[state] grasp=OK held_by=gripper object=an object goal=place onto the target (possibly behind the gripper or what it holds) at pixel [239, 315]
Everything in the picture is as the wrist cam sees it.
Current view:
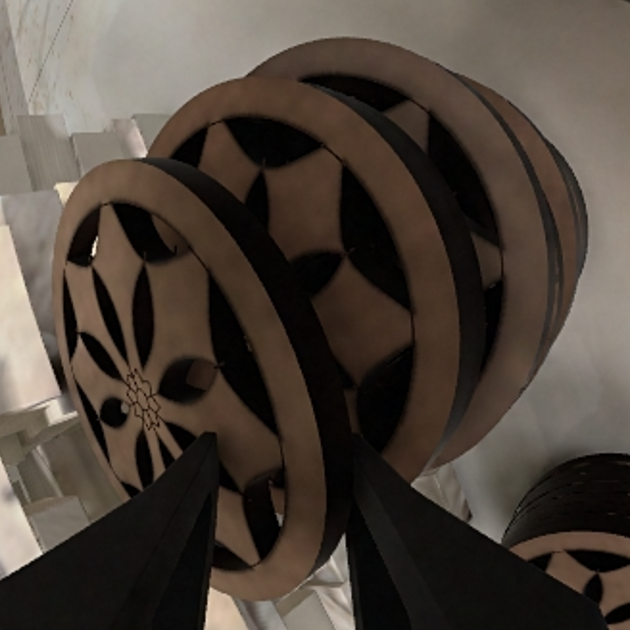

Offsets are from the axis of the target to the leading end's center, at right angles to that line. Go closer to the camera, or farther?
Closer.
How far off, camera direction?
19.9 mm too far from the camera.
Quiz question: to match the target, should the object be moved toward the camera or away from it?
Toward it
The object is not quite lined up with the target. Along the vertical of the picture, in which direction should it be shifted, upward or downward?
Upward
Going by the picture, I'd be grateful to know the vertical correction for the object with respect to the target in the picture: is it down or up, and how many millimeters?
Up, 14.2 mm
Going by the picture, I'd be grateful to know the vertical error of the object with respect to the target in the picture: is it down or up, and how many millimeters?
Down, 14.2 mm
